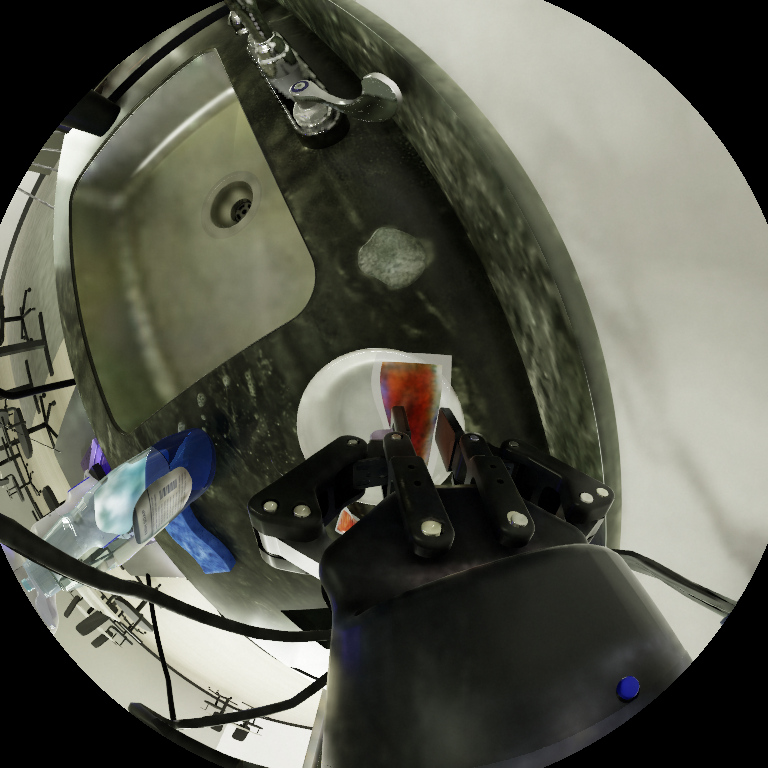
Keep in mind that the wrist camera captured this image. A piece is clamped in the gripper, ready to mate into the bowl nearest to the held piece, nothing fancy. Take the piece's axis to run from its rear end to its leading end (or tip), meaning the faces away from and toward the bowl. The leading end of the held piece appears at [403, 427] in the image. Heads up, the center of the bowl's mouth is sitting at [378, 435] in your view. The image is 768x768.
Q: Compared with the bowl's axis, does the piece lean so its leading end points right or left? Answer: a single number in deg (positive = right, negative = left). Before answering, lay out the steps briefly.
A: Leading end at [403, 427]
10 mm back along its center line: [405, 434]
If it were straight, that would be at [403, 433]
The difference has a component of 2.0 px right
At about 1.71 px/mm, that's 2.0 / 1.71 = 1.2 mm
Its rear end leans asin(1.2 / 10) = 7° that way, so its leading end points left
Final answer: -7
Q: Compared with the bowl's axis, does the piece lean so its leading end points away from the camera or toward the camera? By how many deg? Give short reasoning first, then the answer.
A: If it were straight, the piece would be seen about 21° from end-on
It's seen about 24° from end-on
Its rear end leans 24 - 21 = 3° away from the camera, so its leading end points toward the camera
Final answer: 3 degrees toward
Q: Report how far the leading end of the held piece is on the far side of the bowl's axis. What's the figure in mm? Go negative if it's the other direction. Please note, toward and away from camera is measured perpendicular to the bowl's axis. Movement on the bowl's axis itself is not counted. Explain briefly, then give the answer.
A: Leading end at [403, 427], bowl at [378, 435]
Gap along the axis ≈ 14.5 mm
Pushed straight in, it lands at [404, 419]
Its miss has a component of 20.1 px toward the camera
Scale that way ≈ 1.38 px/mm
Offset = 20.1 / 1.38 = 14.6 mm
Final answer: -14.6
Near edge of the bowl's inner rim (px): [391, 352]
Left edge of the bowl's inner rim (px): [299, 420]
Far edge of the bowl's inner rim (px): [367, 502]
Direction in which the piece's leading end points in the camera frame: [-0.03, -0.26, 0.96]
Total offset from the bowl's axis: 21.1 mm
